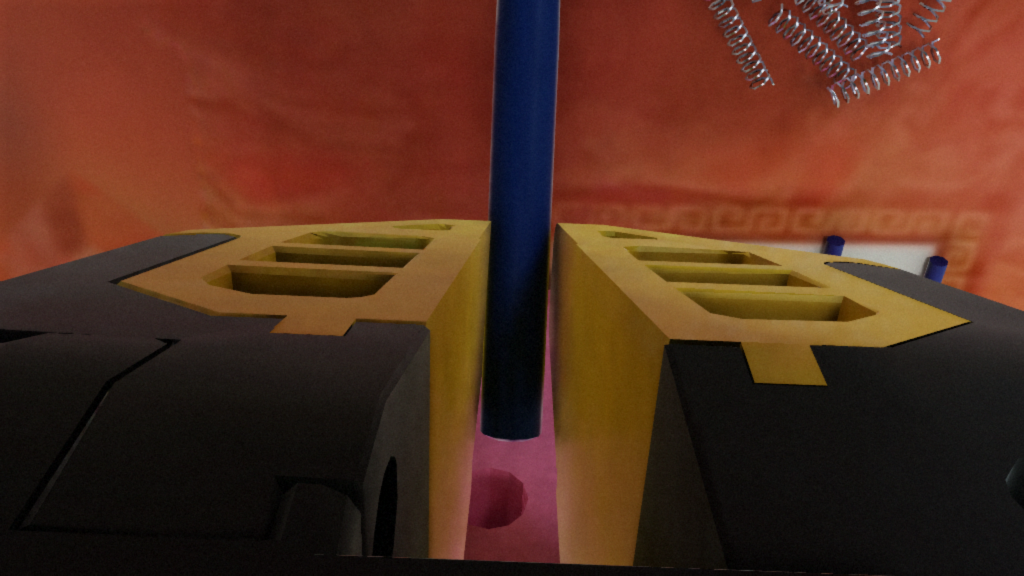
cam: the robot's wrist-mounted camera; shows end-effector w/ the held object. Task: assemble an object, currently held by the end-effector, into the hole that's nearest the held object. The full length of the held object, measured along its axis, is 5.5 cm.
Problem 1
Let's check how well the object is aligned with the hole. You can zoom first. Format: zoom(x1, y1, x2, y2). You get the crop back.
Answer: zoom(250, 36, 790, 576)
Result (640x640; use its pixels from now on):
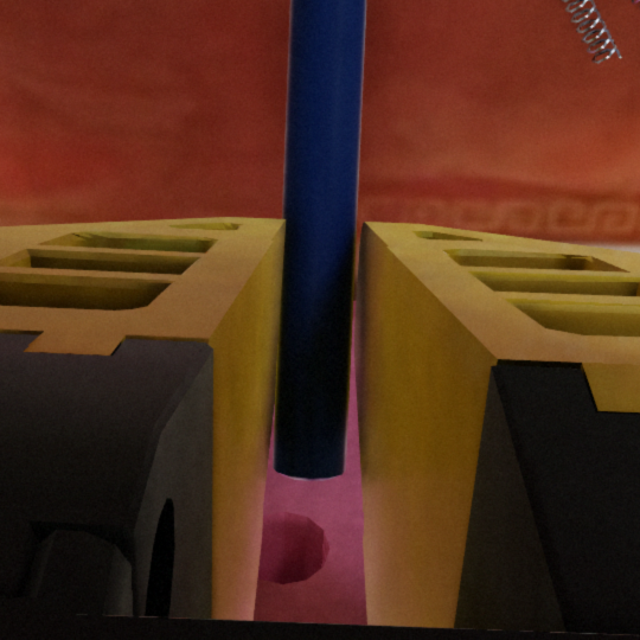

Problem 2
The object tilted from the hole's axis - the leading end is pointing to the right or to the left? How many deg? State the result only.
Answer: 0 deg

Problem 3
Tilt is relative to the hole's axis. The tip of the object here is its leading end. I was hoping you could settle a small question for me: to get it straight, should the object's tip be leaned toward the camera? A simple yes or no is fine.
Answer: No

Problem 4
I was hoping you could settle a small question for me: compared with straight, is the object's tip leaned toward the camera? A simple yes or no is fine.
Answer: Yes

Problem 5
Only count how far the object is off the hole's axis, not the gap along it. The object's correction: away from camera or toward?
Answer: Away from the camera.

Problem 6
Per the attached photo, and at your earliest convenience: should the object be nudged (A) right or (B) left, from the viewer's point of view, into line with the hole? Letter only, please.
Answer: B
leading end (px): [309, 474]
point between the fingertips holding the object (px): [316, 276]
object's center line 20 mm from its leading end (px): [317, 264]
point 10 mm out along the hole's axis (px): [285, 488]
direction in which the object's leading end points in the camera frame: [-0.04, 0.99, 0.11]
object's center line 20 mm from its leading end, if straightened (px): [316, 312]
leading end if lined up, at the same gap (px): [287, 393]
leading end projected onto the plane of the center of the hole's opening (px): [302, 628]
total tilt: 33 deg
